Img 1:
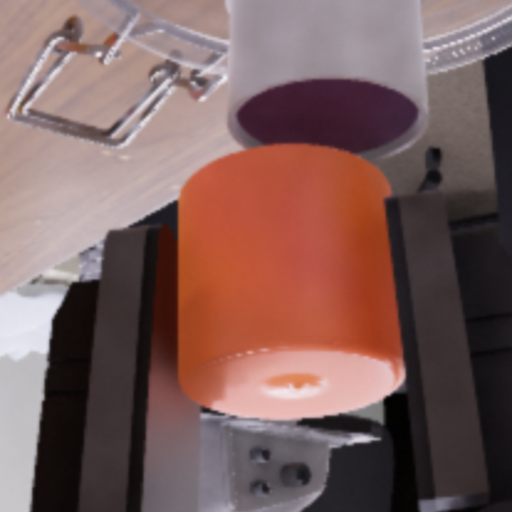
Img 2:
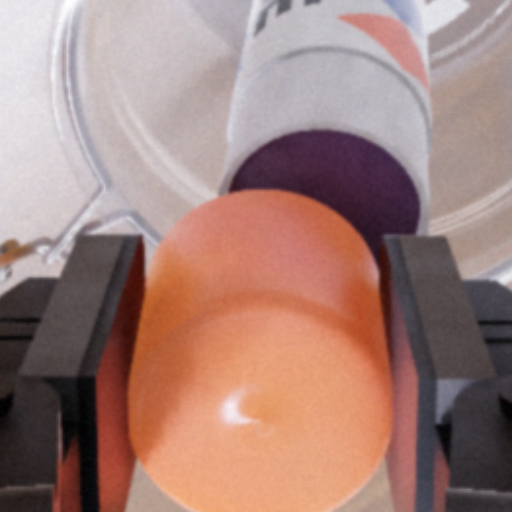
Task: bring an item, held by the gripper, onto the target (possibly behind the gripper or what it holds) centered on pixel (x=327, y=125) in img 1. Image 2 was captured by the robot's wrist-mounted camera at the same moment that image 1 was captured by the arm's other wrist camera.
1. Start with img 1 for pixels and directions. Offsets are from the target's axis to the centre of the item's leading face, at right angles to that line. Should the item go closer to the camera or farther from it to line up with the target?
Closer

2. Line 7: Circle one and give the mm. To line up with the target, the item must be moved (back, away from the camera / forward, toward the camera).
Forward, toward the camera, 7.5 mm

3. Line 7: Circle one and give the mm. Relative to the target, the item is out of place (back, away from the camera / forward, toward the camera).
Back, away from the camera, 7.5 mm

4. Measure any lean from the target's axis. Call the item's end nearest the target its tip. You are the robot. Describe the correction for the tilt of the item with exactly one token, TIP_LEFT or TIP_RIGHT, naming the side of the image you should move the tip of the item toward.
TIP_RIGHT

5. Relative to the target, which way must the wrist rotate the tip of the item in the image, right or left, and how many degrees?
Right, 3 degrees

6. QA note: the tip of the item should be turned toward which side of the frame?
Right

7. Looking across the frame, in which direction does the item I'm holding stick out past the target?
To the left.

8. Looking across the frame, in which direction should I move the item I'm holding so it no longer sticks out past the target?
To the right.

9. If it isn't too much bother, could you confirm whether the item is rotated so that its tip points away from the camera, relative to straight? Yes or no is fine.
Yes
